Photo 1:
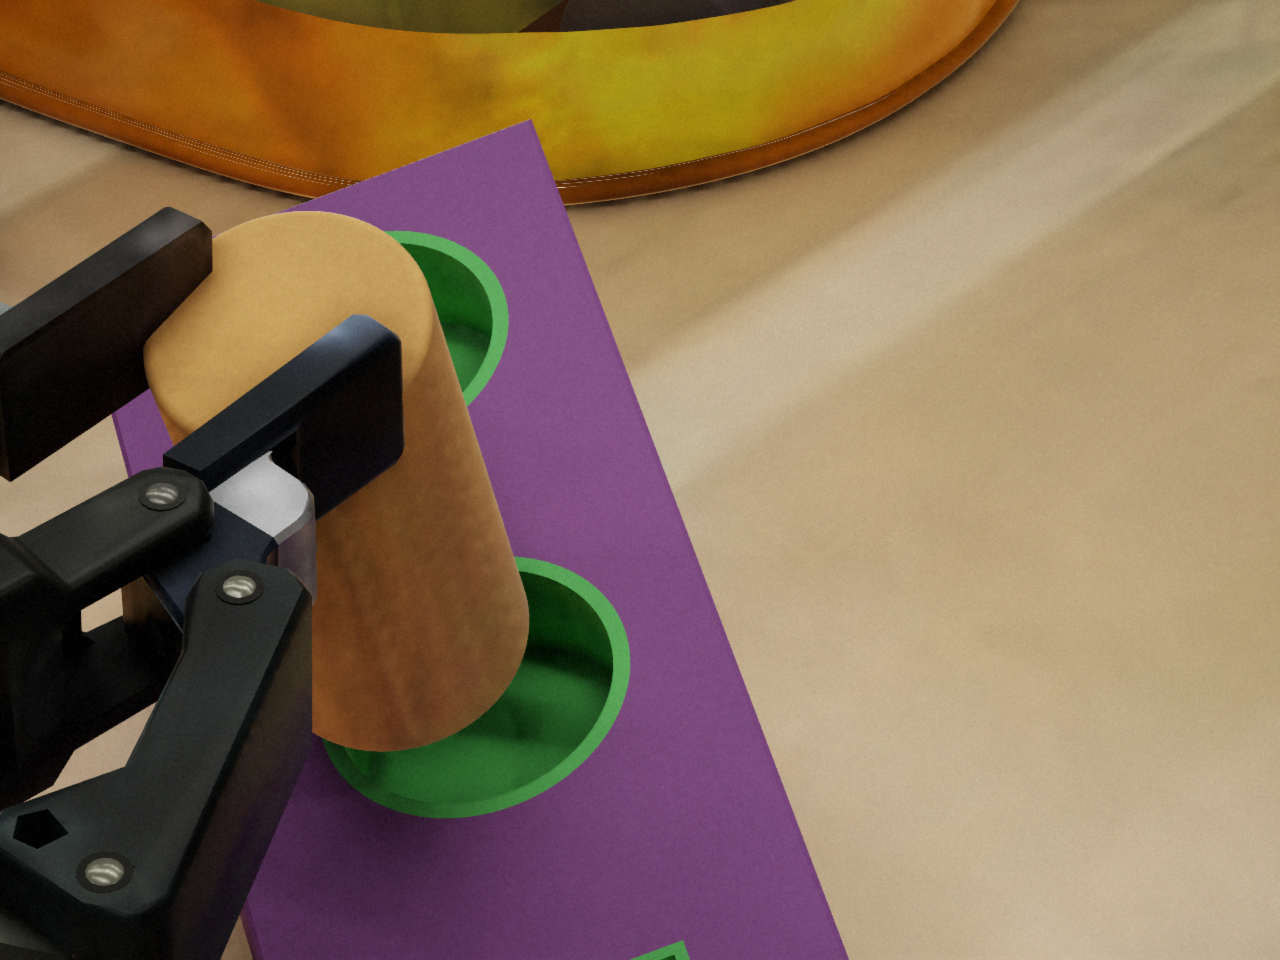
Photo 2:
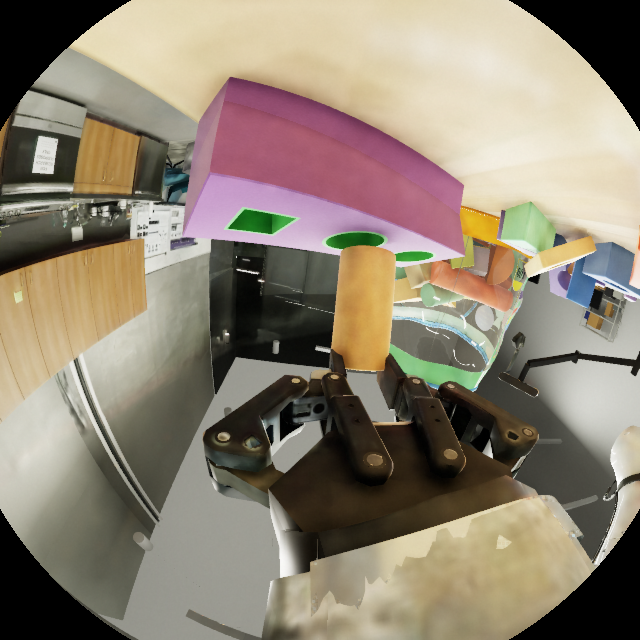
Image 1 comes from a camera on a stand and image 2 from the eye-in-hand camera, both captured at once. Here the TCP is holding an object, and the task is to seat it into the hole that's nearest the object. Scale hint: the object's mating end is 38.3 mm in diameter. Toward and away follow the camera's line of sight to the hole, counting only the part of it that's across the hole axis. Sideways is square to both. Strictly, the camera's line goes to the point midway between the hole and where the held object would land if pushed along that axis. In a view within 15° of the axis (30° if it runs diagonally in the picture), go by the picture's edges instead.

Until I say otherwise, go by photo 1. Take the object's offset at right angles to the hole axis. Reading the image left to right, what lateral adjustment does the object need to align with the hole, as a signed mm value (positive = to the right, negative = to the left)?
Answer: +7 mm
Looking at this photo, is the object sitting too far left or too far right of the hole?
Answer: It's sitting too far left.
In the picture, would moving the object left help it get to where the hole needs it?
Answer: No
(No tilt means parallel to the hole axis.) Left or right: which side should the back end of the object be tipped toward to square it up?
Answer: Left
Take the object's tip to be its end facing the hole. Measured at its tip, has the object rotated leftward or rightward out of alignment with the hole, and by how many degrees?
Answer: Leftward, 2.1°
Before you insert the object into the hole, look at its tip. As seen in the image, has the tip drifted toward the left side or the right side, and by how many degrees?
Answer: The left side, 2.1 degrees
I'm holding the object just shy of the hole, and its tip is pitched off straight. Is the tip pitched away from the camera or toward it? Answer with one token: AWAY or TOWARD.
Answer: AWAY
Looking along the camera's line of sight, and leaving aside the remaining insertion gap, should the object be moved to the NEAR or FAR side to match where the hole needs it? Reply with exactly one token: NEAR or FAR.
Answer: NEAR
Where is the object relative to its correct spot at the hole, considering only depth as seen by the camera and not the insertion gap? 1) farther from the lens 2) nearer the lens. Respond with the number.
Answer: 1
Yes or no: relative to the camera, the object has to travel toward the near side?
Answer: Yes
